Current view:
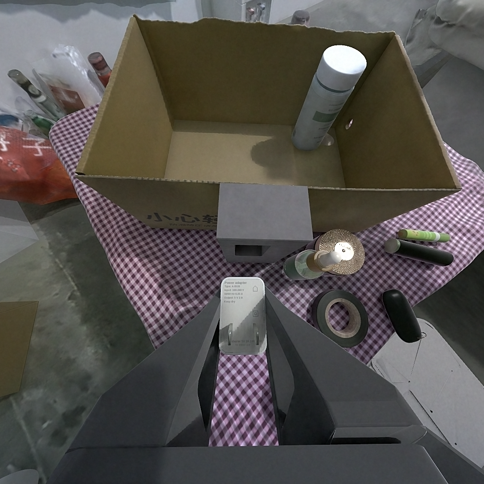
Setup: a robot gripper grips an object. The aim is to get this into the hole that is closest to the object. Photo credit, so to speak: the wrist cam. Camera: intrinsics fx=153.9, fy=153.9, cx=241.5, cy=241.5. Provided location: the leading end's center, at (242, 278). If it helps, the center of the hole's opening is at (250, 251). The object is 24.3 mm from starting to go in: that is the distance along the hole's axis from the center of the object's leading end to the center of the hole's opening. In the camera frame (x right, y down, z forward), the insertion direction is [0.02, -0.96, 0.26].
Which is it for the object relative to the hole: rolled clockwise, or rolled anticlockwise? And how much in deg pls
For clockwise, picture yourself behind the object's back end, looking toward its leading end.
anticlockwise, 1.2°

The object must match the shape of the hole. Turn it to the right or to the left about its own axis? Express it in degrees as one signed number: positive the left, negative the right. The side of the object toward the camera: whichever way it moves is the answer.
-1.2

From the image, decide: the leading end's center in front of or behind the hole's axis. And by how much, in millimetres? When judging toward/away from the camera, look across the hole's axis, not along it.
Can't tell exactly from this view: somewhere between 21.0 mm in front and 3.0 mm in front. A closer look or another angle would help.
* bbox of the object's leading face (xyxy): [223, 277, 261, 279]
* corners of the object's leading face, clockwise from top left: (223, 277), (261, 277), (255, 279), (228, 279)
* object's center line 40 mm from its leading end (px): (242, 340)
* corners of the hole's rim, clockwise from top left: (234, 244), (271, 245), (261, 256), (235, 255)
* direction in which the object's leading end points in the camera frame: [0.00, -0.96, 0.28]
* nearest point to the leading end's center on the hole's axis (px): (250, 279)
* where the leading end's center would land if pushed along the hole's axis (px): (242, 246)
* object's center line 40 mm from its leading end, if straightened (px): (241, 340)
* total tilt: 1.3°
